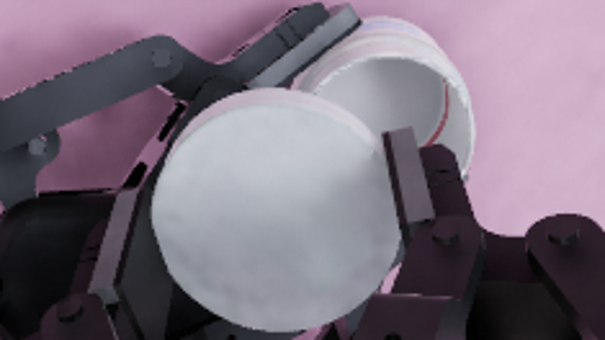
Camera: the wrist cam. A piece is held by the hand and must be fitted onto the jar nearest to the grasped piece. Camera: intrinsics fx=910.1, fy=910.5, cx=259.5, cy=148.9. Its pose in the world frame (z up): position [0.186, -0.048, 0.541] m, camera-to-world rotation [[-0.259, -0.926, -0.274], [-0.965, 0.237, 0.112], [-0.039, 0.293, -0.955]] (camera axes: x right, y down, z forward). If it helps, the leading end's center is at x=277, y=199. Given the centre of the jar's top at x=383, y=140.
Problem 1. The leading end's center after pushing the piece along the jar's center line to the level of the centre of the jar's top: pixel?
x=279, y=164
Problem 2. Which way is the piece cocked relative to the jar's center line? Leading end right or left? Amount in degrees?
3° right
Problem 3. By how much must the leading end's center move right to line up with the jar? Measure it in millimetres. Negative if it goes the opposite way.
27
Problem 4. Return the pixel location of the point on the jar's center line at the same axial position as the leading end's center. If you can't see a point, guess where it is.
x=394, y=173
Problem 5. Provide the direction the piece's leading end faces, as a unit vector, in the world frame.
[0.05, -0.06, -1.00]
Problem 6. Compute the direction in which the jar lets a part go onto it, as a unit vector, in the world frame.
[0.00, 0.00, -1.00]
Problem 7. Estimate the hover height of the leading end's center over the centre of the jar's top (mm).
27
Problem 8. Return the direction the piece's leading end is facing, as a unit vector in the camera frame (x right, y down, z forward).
[0.09, -0.35, 0.93]
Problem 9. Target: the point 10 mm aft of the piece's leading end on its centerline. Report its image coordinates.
x=274, y=218
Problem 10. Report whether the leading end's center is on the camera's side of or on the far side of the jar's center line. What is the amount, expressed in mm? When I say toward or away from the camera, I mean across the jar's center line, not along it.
3 mm to the far side
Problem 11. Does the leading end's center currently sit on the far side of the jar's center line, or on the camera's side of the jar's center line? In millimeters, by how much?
3 mm to the far side
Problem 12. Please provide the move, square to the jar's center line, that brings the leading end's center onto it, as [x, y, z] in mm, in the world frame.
[-0.3, -27.3, 0.0]
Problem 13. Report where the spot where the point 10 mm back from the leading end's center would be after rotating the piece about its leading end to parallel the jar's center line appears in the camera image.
x=276, y=215
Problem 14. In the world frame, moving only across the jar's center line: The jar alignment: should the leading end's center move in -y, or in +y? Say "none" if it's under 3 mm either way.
-y
